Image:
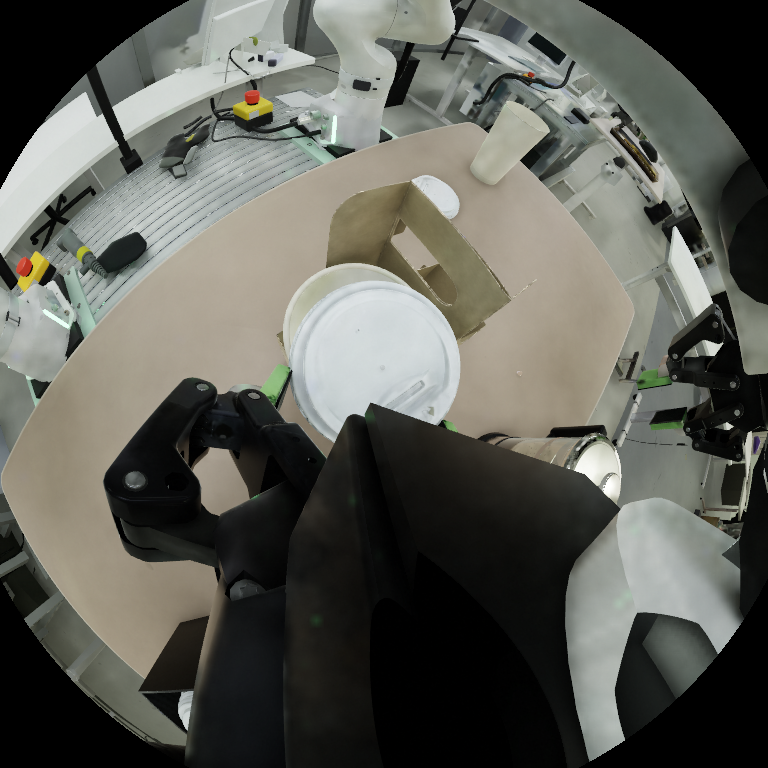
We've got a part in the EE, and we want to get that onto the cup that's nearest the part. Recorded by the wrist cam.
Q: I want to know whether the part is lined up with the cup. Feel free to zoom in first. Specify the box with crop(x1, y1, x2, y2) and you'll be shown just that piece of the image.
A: crop(70, 140, 520, 590)
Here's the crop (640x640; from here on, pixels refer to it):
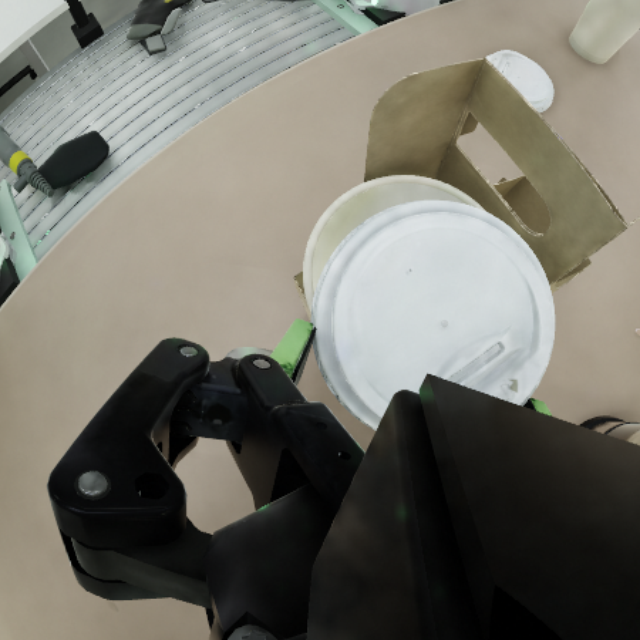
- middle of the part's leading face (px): (437,323)
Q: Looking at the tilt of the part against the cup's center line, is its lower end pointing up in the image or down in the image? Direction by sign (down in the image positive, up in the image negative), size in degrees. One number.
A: -12
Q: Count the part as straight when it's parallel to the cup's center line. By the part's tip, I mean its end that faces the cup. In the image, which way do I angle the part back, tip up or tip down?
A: Tip down
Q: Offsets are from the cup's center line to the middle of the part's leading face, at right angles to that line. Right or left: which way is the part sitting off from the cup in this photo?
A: right
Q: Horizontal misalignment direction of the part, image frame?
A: right
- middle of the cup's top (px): (415,269)
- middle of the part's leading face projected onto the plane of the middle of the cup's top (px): (432,328)
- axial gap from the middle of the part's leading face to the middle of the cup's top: 10.1 mm
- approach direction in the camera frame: [-0.24, 0.15, 0.96]
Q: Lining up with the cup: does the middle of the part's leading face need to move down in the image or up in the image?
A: up
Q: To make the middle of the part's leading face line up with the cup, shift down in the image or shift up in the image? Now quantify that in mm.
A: up, 23.9 mm
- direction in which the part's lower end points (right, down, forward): [-0.23, -0.06, 0.97]
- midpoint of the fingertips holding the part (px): (415,373)
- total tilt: 12°
